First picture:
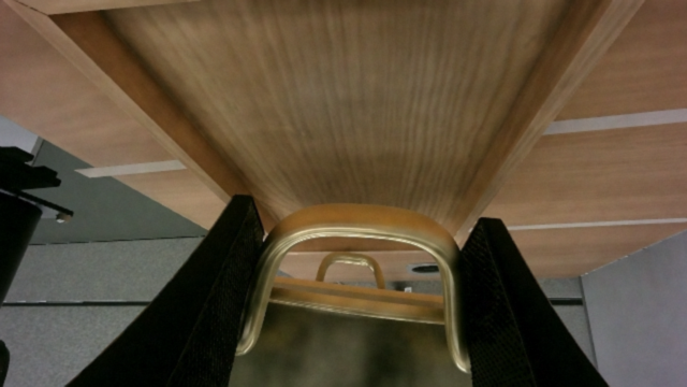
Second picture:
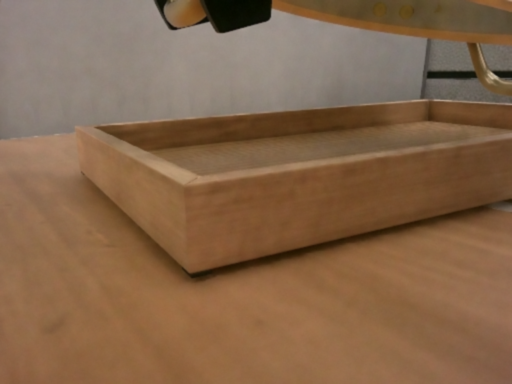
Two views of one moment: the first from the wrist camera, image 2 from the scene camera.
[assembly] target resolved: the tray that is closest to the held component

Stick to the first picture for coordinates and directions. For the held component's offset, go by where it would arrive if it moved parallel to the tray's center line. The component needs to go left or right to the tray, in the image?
Left

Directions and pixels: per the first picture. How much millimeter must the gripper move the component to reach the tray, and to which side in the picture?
1.4 mm to the left

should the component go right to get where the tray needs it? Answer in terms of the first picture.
no

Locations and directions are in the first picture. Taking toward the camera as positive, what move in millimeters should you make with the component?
1.5 mm

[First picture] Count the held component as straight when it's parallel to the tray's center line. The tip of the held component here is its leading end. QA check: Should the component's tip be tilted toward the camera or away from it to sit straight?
The tip should be tilted 11° away from the camera.

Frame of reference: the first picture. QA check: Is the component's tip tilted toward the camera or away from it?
The tip is tilted 11° toward the camera.

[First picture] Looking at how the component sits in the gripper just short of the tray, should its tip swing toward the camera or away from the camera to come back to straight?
Its tip should swing 11° away from the camera.

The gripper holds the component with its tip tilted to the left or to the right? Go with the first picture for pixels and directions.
The tip is tilted to the right.

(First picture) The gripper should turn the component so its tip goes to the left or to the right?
So the tip goes to the left.

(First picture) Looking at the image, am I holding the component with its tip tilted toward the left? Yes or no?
No
